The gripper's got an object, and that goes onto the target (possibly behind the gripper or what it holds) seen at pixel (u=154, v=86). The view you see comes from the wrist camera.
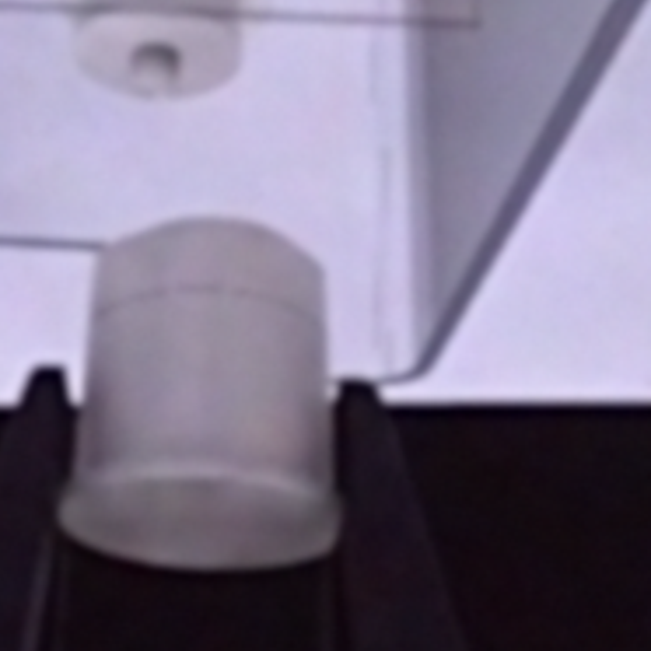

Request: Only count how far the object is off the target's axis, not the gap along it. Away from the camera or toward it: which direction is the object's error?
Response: Away from the camera.

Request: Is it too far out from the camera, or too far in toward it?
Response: Too far out from the camera, 2 mm.

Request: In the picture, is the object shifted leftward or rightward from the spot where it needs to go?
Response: It's shifted rightward.

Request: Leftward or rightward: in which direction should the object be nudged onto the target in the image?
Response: Leftward

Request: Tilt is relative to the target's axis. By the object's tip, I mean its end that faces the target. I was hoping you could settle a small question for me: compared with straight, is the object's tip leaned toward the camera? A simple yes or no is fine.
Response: No
